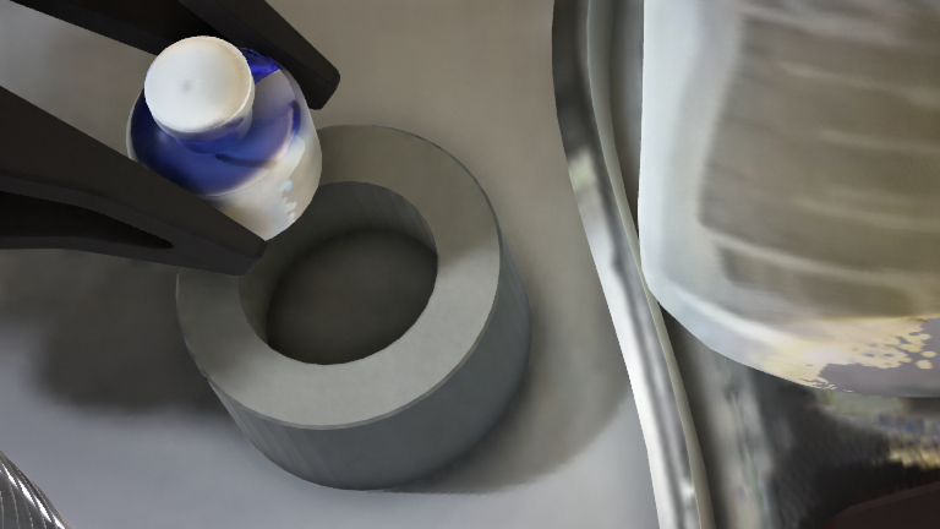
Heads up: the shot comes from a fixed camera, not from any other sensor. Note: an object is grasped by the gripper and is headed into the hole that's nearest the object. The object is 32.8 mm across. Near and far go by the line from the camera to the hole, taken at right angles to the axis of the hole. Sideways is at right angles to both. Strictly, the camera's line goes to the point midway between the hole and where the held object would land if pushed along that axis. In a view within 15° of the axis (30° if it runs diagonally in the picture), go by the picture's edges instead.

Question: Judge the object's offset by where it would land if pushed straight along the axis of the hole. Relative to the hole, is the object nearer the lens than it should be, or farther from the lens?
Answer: Farther
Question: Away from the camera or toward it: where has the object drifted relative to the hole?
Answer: Away from it
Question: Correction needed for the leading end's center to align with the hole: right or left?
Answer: Right
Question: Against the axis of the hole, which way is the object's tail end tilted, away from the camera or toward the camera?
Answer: Toward
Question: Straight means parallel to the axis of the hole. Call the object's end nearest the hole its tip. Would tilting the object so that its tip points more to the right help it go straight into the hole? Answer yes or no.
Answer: yes
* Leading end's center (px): (233, 168)
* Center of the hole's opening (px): (337, 271)
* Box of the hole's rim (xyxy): [238, 182, 437, 364]
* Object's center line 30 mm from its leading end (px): (199, 93)
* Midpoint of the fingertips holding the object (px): (296, 176)
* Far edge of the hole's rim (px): (293, 194)
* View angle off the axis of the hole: 29 deg
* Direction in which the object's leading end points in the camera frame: [0.12, 0.39, 0.91]
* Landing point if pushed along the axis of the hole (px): (260, 215)
